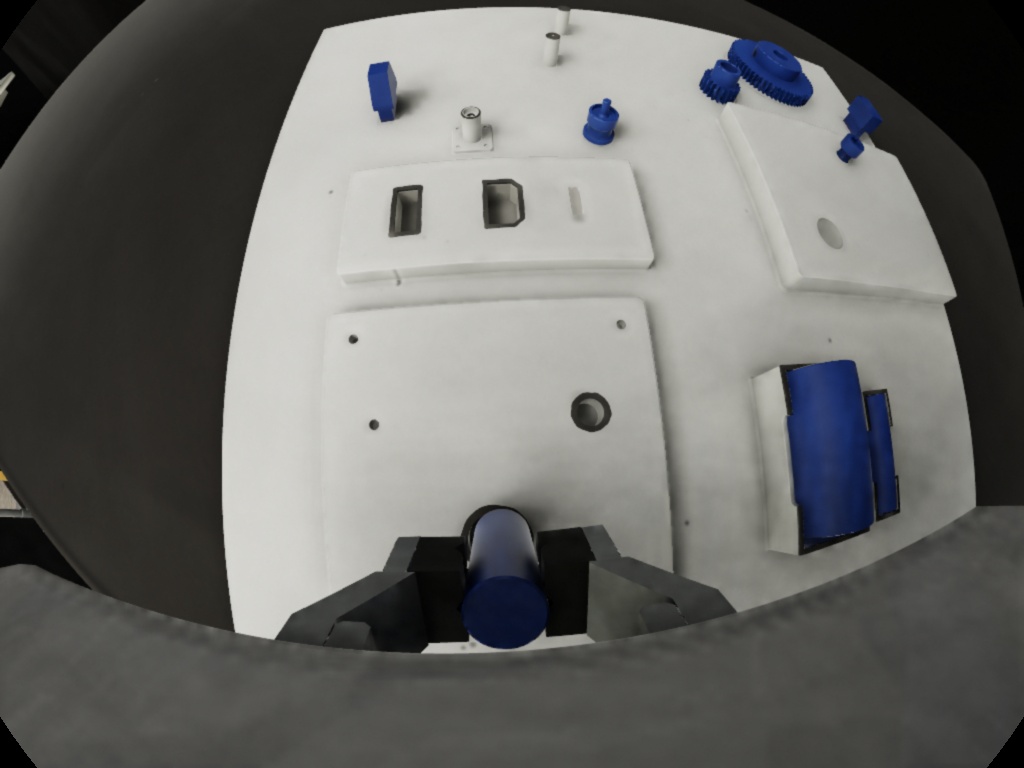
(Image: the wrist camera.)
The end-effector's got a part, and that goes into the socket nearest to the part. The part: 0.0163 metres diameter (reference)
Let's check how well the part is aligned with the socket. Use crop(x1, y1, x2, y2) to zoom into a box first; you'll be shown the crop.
crop(400, 440, 610, 650)
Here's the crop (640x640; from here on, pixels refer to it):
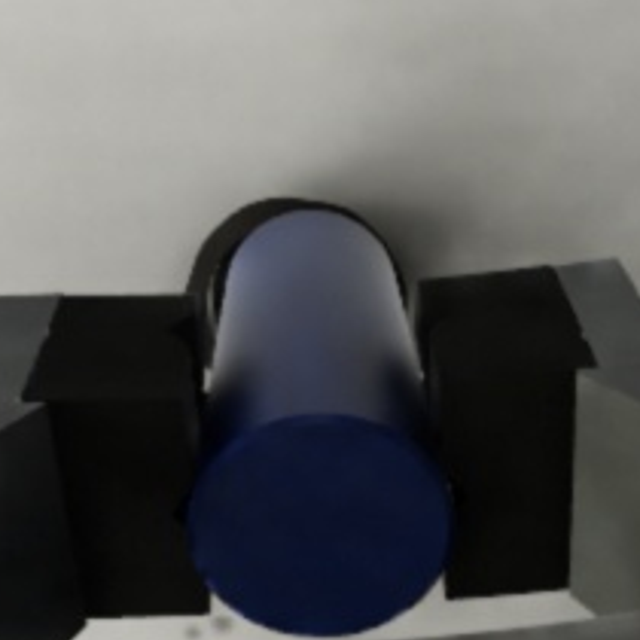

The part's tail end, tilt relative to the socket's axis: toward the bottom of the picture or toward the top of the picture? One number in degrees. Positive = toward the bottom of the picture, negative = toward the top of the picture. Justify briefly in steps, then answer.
Leading end at (311, 288)
30 mm back along its center line: (316, 409)
If it were straight, that would be at (312, 340)
The difference has a component of 70.0 px toward the bottom of the picture
At about 12.86 px/mm, that's 70.0 / 12.86 = 5.4 mm
Its tail end leans asin(5.4 / 30) = 10° that way, so its leading end points toward the top of the picture
=> 10

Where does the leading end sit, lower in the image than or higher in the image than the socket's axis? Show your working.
Leading end at (311, 288), socket at (296, 307)
Gap along the axis ≈ 3.0 mm
Pushed straight in, it lands at (311, 284)
Its miss has a component of 22.7 px toward the top of the picture
Scale that way ≈ 9.79 px/mm
Offset = 22.7 / 9.79 = 2.3 mm
=> higher

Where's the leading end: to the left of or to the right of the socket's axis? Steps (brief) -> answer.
Leading end at (311, 288), socket at (296, 307)
Gap along the axis ≈ 3.0 mm
Pushed straight in, it lands at (311, 284)
Its miss has a component of 14.5 px right
Scale that way ≈ 10.1 px/mm
Offset = 14.5 / 10.1 = 1.4 mm
=> right

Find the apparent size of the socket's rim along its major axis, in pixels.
179 px

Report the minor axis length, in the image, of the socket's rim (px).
172 px

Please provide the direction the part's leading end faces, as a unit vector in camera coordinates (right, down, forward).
[-0.04, 0.04, 1.00]

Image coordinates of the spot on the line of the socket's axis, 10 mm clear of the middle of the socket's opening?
(295, 322)

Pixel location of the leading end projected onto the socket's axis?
(296, 311)
